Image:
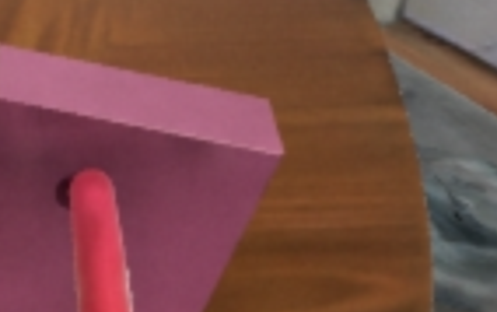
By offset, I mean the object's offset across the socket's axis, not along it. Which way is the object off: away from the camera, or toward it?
toward
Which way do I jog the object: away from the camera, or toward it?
away
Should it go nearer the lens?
No
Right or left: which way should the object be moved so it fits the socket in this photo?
left
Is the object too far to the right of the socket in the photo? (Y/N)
Y
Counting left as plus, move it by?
2.6 mm
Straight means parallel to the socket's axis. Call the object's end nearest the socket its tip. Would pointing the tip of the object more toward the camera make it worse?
Yes
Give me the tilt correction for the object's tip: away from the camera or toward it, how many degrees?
Away from the camera, 4°
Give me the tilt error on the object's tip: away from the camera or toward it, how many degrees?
Toward the camera, 4°
